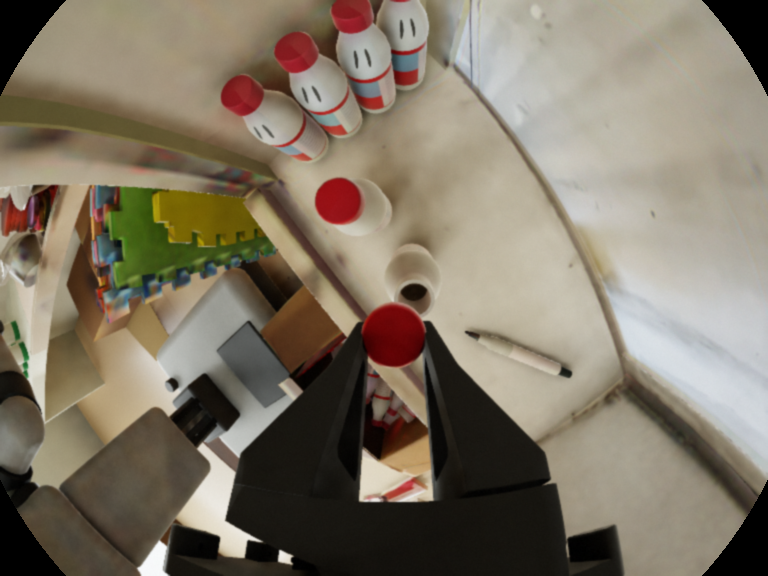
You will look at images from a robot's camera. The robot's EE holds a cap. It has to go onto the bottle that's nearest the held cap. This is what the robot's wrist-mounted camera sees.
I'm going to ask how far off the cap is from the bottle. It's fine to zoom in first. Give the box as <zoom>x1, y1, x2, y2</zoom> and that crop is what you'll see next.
<zoom>300, 250, 440, 390</zoom>
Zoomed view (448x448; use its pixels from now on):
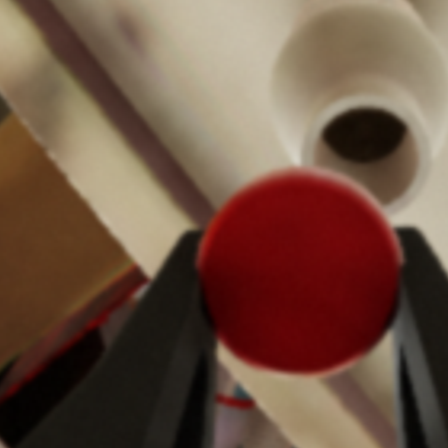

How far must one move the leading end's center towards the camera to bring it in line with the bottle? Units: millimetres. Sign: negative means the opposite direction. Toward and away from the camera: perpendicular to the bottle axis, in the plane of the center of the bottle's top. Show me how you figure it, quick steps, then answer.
Leading end at [301, 262], bottle at [366, 158]
Gap along the axis ≈ 33.1 mm
Pushed straight on, it lands at [311, 190]
Its miss has a component of 34.0 px away from the camera
Scale that way ≈ 5.94 px/mm
Offset = 34.0 / 5.94 = 5.7 mm
Final answer: +5.7

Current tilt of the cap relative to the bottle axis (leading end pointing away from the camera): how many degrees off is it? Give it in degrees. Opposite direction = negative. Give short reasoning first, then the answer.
If it were straight, the cap would be seen about 21° from end-on
It's seen about 8° from end-on
Its tail end leans 21 - 8 = 13° towards the camera, so its leading end points away from the camera
Final answer: +13

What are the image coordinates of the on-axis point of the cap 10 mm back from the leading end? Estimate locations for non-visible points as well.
[300, 274]

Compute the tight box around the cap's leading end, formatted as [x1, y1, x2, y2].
[205, 165, 398, 355]

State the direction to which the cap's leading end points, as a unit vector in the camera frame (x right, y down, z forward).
[0.05, 0.01, 1.00]

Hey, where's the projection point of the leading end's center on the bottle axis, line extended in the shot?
[370, 223]

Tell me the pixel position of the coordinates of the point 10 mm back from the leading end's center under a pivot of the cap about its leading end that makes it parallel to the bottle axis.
[297, 291]

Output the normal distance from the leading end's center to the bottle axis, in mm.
10.3
